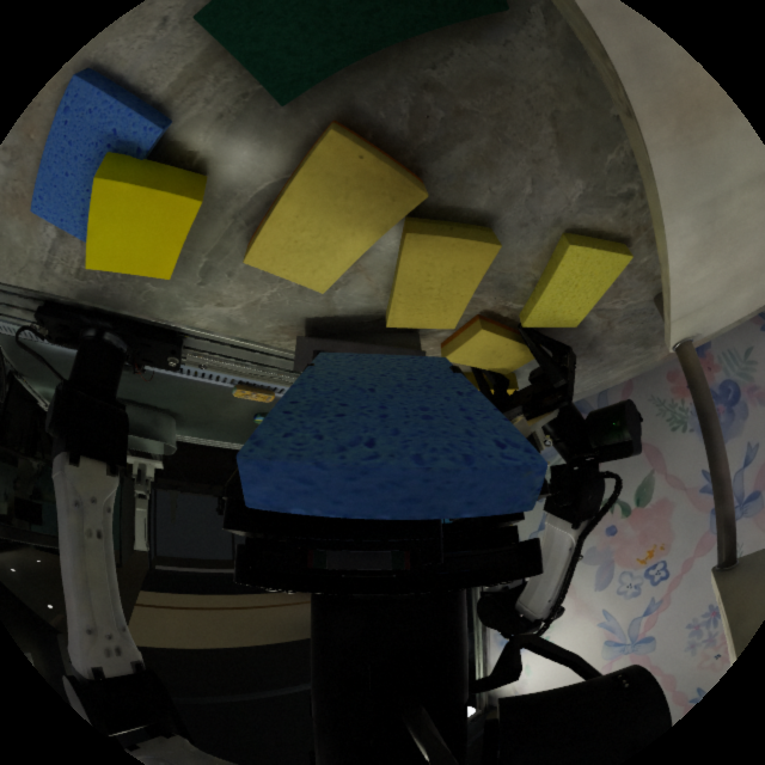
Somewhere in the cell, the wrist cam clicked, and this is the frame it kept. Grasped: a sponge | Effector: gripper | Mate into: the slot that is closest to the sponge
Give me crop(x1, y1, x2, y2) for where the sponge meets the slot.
crop(230, 270, 580, 620)
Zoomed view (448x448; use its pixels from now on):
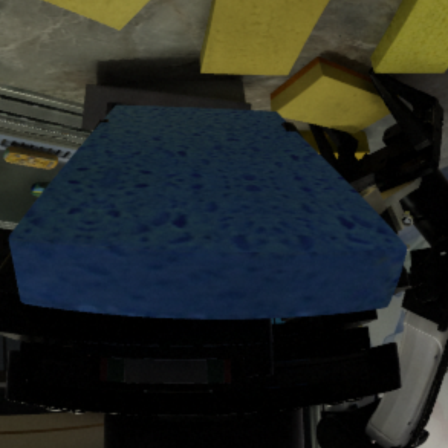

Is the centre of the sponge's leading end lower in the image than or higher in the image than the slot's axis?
Higher

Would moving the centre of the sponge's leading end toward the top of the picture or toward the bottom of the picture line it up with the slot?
Down

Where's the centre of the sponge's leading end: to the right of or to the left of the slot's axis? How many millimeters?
Right, 28 mm

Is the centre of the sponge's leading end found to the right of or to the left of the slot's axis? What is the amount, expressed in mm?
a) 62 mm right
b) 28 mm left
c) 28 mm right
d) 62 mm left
c
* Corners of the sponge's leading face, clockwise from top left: [115, 104], [277, 110], [274, 142], [115, 136]

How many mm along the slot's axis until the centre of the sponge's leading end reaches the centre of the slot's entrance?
Unclear when looking along the axis: roughly 103 to 133 mm. A side view would settle it.
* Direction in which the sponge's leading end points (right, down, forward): [-0.02, -0.29, 0.96]
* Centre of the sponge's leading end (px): [196, 123]

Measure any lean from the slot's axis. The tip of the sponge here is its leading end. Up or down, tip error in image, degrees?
Up 11°

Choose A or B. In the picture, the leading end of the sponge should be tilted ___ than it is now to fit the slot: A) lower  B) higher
A
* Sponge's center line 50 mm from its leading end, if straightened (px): [197, 131]

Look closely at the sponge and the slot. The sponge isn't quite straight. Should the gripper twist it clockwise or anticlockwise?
clockwise
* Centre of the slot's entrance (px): [157, 119]
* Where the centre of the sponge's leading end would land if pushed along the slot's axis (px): [194, 115]
